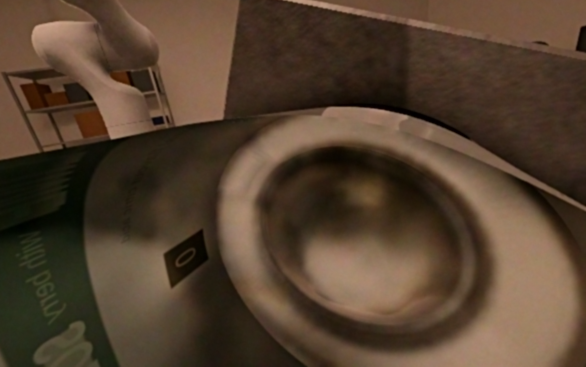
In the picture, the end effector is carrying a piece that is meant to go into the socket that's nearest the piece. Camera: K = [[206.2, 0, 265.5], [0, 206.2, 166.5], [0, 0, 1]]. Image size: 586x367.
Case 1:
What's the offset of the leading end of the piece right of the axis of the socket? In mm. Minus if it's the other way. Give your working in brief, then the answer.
Leading end at (340, 241), socket at (348, 224)
Gap along the axis ≈ 9.0 mm
Pushed straight in, it lands at (347, 223)
Its miss has a component of 1.4 px left
Scale that way ≈ 3.8 px/mm
Offset = 1.4 / 3.8 = 0.4 mm
Final answer: -0.4

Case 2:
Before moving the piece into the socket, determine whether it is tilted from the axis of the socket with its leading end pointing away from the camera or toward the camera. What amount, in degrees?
away, 5°
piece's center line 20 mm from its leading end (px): (313, 302)
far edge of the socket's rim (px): (322, 297)
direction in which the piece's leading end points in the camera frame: [0.53, -0.24, 0.81]
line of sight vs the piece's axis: 35°
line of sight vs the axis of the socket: 35°
